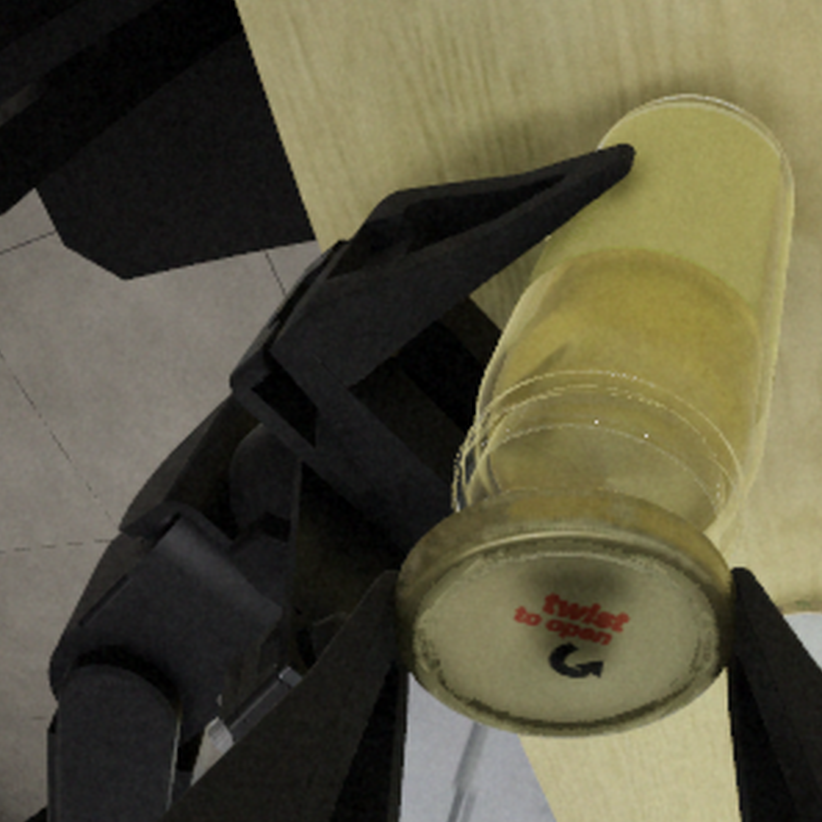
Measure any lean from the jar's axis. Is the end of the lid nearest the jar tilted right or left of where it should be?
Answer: left
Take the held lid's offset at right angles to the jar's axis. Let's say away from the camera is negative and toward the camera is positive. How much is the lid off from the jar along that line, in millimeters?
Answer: -3 mm
